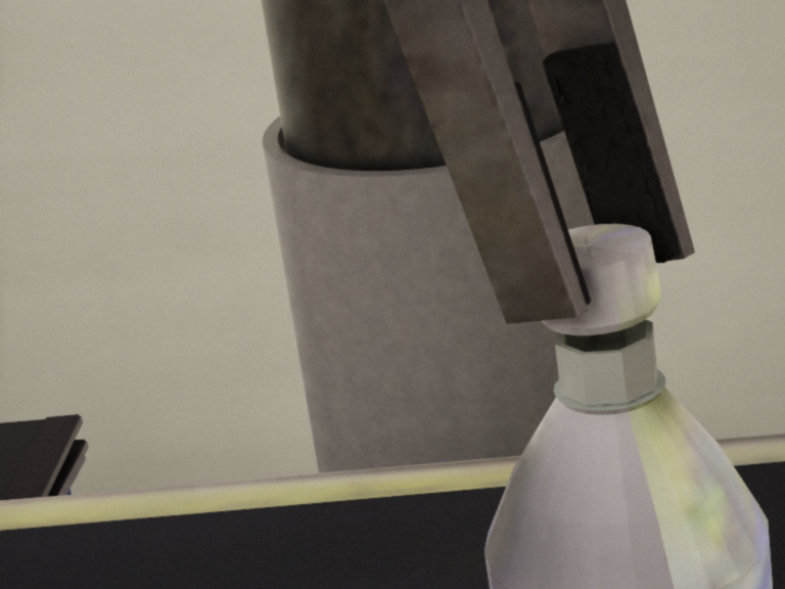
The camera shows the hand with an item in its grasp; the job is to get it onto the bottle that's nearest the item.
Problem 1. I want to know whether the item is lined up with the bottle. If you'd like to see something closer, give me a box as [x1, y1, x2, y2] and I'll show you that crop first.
[510, 180, 710, 380]
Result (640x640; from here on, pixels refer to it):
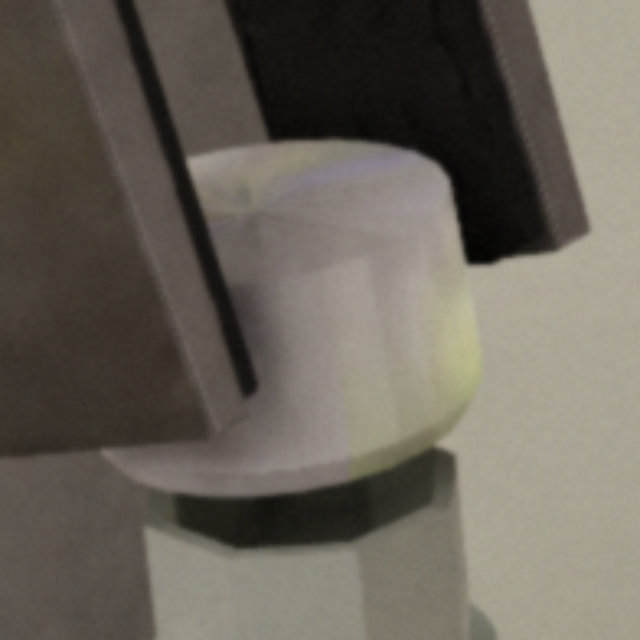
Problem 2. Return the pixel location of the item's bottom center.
(287, 422)
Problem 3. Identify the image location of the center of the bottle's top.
(299, 488)
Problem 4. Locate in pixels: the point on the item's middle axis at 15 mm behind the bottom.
(257, 229)
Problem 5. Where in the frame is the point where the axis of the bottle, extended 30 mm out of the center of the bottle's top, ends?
(259, 98)
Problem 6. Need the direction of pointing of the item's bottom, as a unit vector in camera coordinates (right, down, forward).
[0.18, 0.92, 0.35]
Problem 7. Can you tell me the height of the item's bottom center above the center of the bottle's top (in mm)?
3 mm
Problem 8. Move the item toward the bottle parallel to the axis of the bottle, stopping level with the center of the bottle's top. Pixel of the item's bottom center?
(291, 465)
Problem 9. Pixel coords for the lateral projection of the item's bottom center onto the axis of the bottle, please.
(295, 444)
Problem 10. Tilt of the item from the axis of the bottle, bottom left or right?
Right
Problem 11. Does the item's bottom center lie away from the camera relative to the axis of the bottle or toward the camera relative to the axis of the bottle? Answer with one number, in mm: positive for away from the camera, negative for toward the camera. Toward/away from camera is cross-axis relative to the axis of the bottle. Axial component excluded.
4
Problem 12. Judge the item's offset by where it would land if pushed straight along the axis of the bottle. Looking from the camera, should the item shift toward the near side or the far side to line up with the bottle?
Near side
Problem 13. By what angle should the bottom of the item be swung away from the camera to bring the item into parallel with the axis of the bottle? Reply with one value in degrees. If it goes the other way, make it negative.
1
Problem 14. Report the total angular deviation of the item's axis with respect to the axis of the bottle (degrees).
3°
